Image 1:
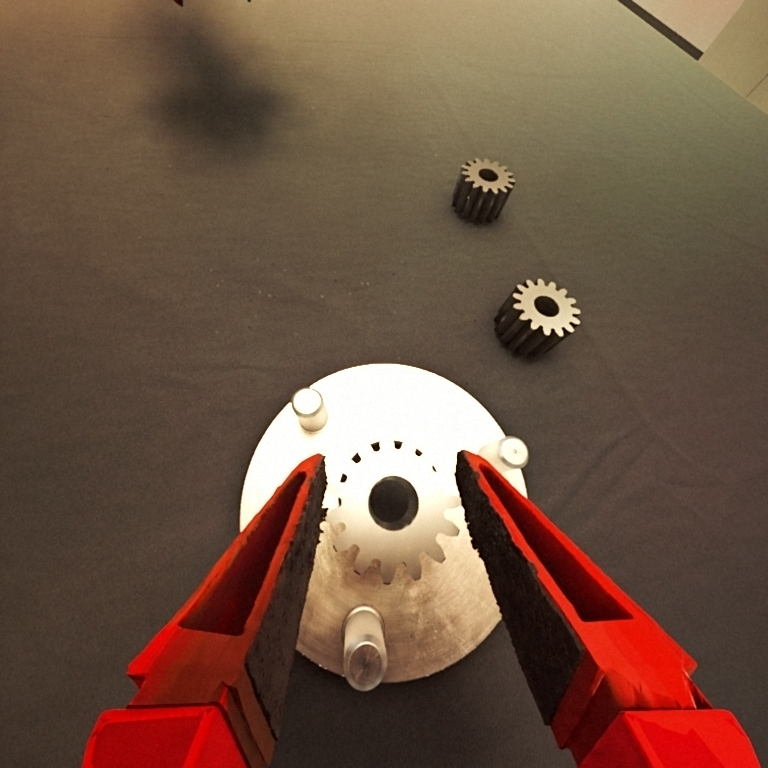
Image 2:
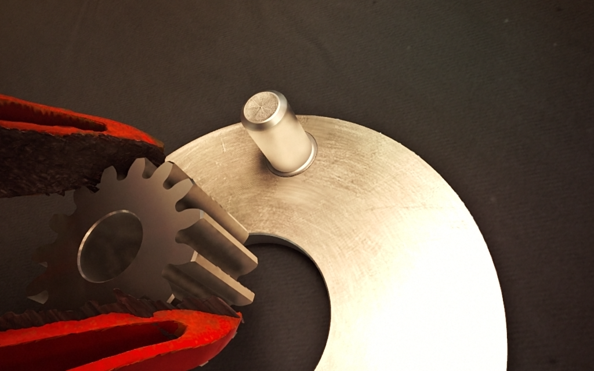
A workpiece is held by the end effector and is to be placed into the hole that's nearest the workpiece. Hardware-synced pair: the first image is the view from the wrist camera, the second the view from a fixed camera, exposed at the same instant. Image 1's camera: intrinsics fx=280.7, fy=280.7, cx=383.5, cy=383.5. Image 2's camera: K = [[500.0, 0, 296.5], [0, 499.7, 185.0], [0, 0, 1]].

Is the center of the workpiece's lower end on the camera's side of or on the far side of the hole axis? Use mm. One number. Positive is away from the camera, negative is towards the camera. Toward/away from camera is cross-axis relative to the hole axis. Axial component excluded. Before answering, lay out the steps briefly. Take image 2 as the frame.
Leading end at (179, 286), hole at (243, 317)
Gap along the axis ≈ 26.3 mm
Pushed straight in, it lands at (226, 312)
Its miss has a component of 16.9 px away from the camera
Scale that way ≈ 3.08 px/mm
Offset = 16.9 / 3.08 = 5.5 mm
Answer: +5.5
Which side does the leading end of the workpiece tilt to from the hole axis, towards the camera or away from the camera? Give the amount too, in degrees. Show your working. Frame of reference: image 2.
Leading end at (179, 286)
20 mm back along its center line: (126, 255)
If it were straight, that would be at (129, 259)
The difference has a component of 4.8 px away from the camera
At about 3.61 px/mm, that's 4.8 / 3.61 = 1.3 mm
Its back end leans asin(1.3 / 20) = 4° that way, so its leading end points towards the camera
Answer: towards, 4°
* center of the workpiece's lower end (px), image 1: (389, 500)
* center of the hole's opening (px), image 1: (391, 492)
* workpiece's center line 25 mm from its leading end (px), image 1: (393, 501)
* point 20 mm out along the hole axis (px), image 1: (397, 490)
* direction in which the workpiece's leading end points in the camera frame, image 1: [-0.03, 0.37, 0.93]
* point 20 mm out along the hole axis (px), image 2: (210, 298)
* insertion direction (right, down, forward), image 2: [0.32, 0.45, 0.83]
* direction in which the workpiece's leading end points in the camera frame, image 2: [0.36, 0.49, 0.79]
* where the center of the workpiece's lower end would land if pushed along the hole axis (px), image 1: (382, 501)
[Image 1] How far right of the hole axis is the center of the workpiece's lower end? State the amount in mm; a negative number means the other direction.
-4.0
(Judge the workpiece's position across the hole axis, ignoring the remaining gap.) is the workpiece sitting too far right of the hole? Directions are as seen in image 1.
no
